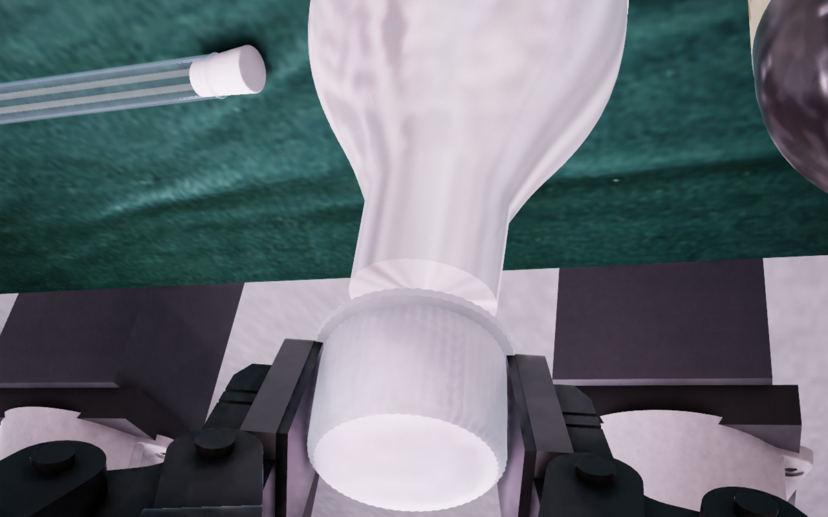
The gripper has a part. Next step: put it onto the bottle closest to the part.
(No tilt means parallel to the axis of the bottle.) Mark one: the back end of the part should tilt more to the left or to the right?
left

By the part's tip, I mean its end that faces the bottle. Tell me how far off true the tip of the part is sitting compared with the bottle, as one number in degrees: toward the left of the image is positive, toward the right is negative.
3.4°

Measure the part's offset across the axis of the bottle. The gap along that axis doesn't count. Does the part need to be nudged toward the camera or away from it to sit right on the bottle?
Toward it

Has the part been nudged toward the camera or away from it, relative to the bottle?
Away from it

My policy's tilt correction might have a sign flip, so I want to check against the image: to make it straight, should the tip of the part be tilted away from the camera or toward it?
The tip should be tilted toward the camera.
